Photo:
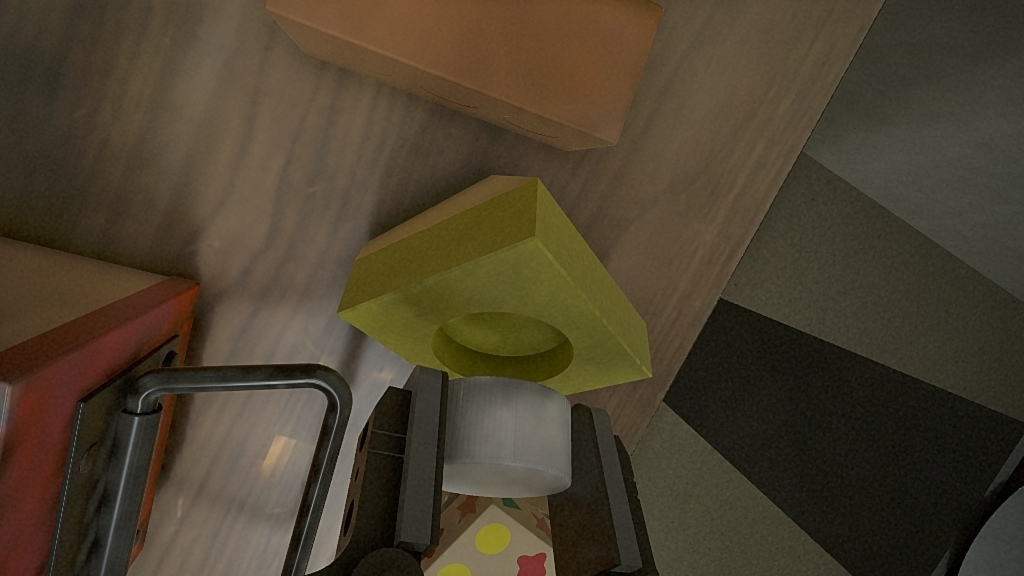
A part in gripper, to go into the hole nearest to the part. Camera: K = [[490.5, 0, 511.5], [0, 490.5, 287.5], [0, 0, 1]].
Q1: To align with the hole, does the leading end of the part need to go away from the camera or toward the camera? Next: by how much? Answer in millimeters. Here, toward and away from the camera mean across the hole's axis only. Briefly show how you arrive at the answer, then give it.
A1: Leading end at (496, 405), hole at (502, 352)
Gap along the axis ≈ 22.6 mm
Pushed straight in, it lands at (503, 329)
Its miss has a component of 23.6 px toward the camera
Scale that way ≈ 1.81 px/mm
Offset = 23.6 / 1.81 = 13.0 mm
Final answer: 13.0 mm away
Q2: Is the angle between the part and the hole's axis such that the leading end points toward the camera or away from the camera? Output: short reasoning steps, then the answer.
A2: If it were straight, the part would be seen about 66° from end-on
It's seen about 70° from end-on
Its rear end leans 70 - 66 = 4° away from the camera, so its leading end points toward the camera
Final answer: toward
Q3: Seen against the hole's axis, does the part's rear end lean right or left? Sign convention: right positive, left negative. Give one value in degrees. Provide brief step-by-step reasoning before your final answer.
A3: Leading end at (496, 405)
10 mm back along its center line: (494, 445)
If it were straight, that would be at (493, 444)
The difference has a component of 0.8 px right
At about 4.19 px/mm, that's 0.8 / 4.19 = 0.2 mm
Its rear end leans asin(0.2 / 10) = 1° that way, so its leading end points left
Final answer: 1
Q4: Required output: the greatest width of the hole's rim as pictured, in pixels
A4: 143
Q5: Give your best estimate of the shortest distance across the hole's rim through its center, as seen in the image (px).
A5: 72
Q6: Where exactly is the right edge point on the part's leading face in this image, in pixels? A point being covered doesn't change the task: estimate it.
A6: (569, 410)
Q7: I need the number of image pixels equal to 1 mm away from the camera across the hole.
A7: 1.7
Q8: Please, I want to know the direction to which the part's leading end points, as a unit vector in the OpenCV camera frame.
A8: [0.05, -0.84, 0.55]
